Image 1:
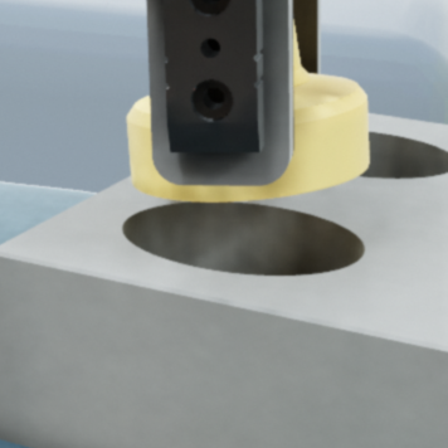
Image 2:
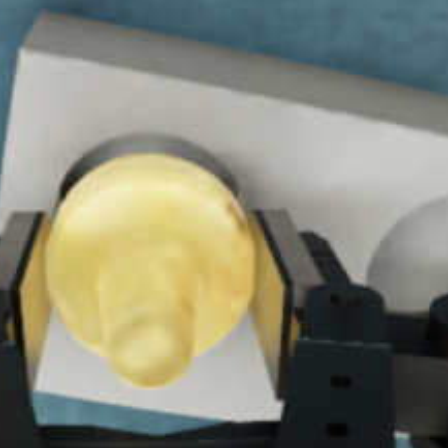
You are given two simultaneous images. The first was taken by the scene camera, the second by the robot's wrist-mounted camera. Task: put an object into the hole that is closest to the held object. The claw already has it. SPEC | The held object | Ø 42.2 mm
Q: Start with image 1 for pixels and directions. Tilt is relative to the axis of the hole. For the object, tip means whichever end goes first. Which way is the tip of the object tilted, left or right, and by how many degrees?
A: Right, 10.8 degrees
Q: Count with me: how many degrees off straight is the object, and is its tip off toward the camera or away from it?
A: 1.9 degrees, toward the camera.
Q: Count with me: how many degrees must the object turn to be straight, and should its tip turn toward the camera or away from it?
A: 1.9 degrees, away from the camera.
